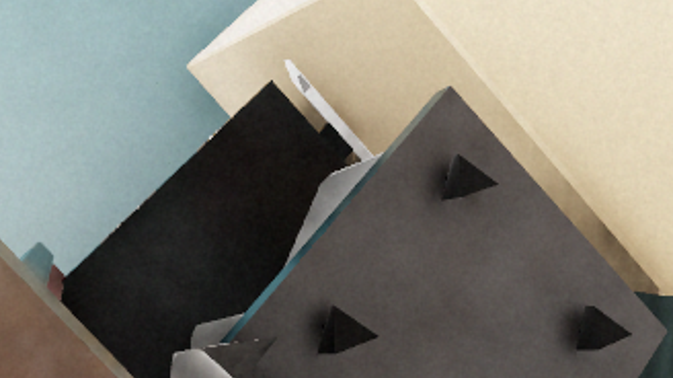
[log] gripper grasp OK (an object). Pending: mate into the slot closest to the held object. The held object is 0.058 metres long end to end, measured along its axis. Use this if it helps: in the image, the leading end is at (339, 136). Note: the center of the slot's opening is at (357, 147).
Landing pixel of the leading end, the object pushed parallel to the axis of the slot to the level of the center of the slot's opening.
(345, 131)

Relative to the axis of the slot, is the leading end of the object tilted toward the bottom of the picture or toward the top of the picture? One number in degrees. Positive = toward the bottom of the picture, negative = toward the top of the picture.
-1

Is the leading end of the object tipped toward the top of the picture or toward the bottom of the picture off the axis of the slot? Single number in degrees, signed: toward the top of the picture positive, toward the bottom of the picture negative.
+1

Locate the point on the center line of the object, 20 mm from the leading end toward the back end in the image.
(252, 223)

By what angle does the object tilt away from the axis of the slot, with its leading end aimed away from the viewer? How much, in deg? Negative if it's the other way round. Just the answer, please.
+4

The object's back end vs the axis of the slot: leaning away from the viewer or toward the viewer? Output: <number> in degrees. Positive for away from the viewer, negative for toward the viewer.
-4

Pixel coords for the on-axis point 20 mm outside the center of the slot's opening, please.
(269, 233)

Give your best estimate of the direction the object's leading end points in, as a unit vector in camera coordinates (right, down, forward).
[0.70, -0.67, 0.25]

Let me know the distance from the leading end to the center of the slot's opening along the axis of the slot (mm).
1

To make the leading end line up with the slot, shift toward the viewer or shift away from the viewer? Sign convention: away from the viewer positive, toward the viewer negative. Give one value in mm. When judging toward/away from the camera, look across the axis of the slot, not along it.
+2

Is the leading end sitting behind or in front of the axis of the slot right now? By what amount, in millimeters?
2 mm in front
